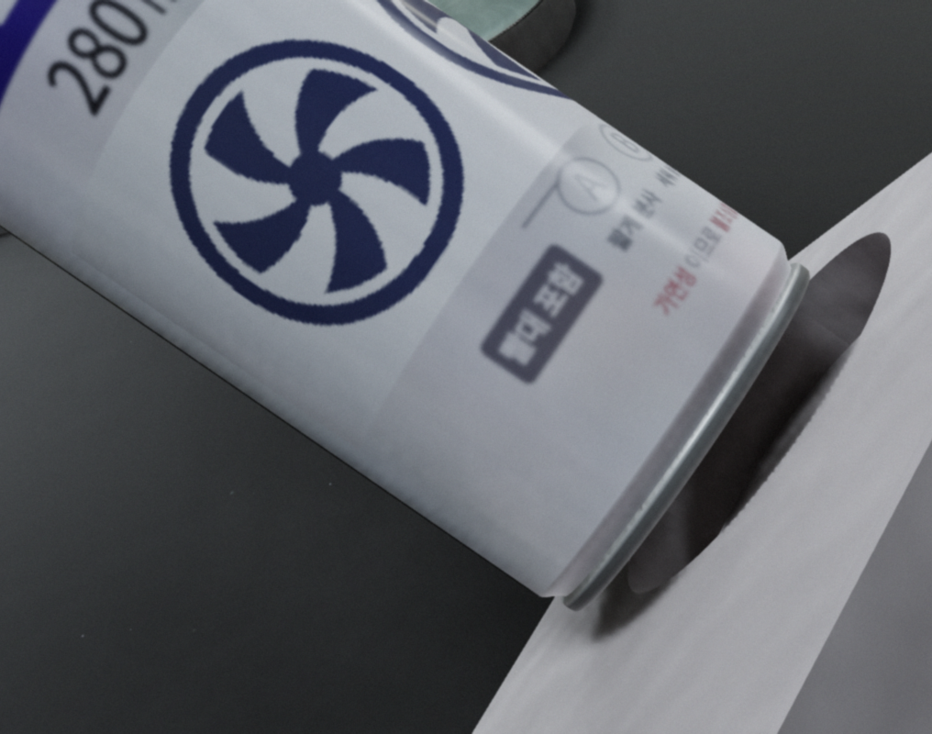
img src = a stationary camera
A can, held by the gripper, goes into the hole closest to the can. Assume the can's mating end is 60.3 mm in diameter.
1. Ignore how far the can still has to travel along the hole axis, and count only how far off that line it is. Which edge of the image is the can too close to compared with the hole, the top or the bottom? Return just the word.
bottom

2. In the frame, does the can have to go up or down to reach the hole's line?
It has to go up in the frame.

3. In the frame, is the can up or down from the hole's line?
It's down from the line in the frame.

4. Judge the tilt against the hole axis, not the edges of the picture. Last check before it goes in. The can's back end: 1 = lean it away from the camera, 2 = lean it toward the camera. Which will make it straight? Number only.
2

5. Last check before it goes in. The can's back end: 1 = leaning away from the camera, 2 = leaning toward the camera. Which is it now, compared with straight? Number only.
1
